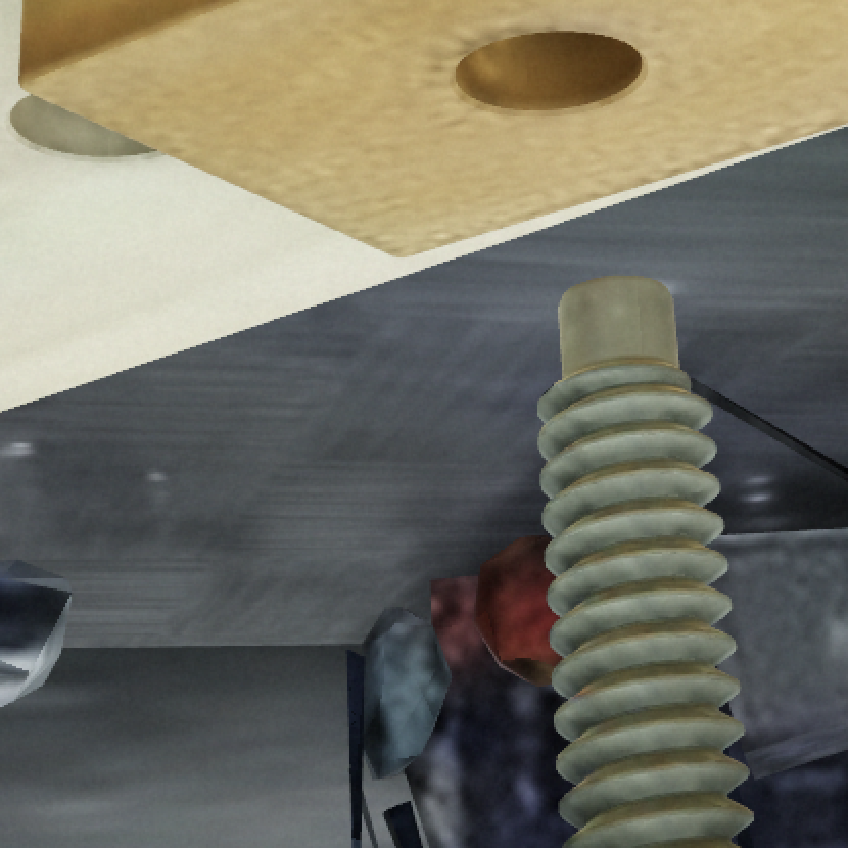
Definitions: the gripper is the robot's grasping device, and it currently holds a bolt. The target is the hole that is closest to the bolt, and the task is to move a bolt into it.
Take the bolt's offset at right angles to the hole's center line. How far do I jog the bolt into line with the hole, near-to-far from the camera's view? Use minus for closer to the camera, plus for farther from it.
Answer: -5.9 mm

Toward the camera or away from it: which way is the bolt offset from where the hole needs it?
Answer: Away

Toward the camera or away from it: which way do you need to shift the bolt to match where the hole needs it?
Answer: Toward

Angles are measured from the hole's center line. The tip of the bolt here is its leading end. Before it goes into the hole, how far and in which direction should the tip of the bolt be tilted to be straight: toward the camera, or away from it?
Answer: 4° toward the camera

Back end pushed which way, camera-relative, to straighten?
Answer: Away from the camera.

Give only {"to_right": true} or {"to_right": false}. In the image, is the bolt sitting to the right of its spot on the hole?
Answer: {"to_right": true}

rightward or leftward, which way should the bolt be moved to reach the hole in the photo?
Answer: leftward
